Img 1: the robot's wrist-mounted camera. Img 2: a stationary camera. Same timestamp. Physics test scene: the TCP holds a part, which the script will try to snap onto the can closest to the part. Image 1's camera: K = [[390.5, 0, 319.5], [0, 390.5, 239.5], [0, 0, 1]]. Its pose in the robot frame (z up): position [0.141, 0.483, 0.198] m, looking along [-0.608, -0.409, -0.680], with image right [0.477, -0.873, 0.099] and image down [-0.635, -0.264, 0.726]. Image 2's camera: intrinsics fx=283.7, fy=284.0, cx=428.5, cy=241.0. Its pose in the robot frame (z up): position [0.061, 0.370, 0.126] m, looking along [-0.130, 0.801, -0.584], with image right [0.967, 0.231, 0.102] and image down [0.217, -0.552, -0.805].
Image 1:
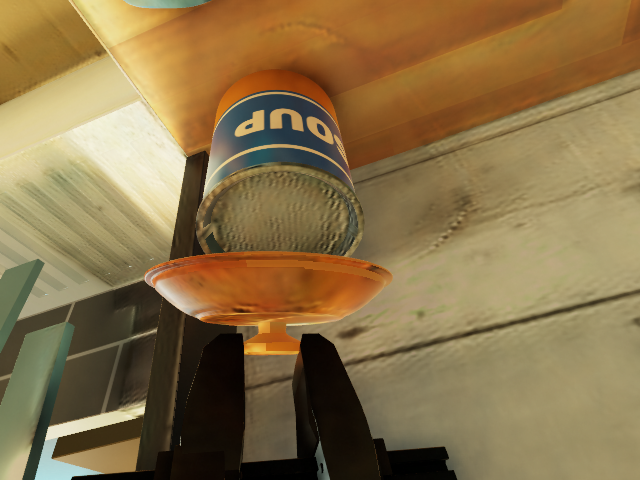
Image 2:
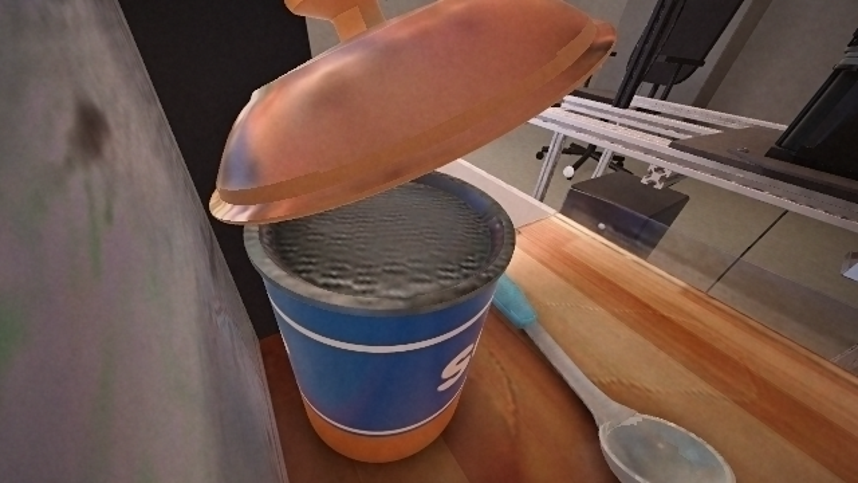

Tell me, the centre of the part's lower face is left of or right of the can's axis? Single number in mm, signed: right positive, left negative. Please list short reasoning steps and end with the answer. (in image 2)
Leading end at (393, 105), can at (389, 210)
Gap along the axis ≈ 24.9 mm
Pushed straight on, it lands at (391, 202)
Its miss has a component of 1.6 px right
Scale that way ≈ 3.72 px/mm
Offset = 1.6 / 3.72 = 0.4 mm
=> 0.4
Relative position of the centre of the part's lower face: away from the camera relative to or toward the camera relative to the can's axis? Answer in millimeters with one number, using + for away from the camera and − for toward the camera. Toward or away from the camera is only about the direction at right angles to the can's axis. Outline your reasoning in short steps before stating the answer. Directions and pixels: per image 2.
Image 2: leading end at (393, 105), can at (389, 210)
Image 1: leading end at (273, 282), can at (282, 234)
Let g be the gap along the axis, d the offset away from image 2's camera, and s the offset to the right in image 2
s ≈ 0.4 mm
In image 2 it looks 23.6 mm out along the axis: 0.87 g + 0.5 d = 23.6
In image 1 it looks -4.1 mm across the axis (right is positive): -0.99 d + 0.13 s = -4.1
Solving: g = 24.7 mm, d = 4.2 mm
=> 4.2
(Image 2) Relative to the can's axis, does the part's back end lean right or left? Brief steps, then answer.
Leading end at (393, 105)
10 mm back along its center line: (373, 56)
If it were straight, that would be at (395, 52)
The difference has a component of 21.9 px left
At about 4.95 px/mm, that's 21.9 / 4.95 = 4.4 mm
Its back end leans asin(4.4 / 10) = 26° that way, so its leading end points right
=> left
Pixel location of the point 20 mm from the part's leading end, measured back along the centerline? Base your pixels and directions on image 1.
(272, 340)
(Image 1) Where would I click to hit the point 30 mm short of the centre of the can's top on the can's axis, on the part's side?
(285, 295)
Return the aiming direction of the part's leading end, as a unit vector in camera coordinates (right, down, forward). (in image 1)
[-0.02, -0.96, 0.30]
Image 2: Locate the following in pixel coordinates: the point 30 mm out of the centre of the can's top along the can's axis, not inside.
(392, 82)
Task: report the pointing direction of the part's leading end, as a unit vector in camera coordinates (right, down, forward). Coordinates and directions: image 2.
[0.35, 0.73, 0.59]
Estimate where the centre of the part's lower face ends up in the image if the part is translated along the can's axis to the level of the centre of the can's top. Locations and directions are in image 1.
(271, 232)
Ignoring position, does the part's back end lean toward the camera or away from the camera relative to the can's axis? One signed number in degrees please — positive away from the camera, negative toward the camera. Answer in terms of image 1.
26
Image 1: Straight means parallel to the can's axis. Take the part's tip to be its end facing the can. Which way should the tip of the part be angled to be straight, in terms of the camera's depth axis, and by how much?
Away from the camera, 26°
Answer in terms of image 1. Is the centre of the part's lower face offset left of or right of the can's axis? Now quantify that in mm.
left, 4.1 mm
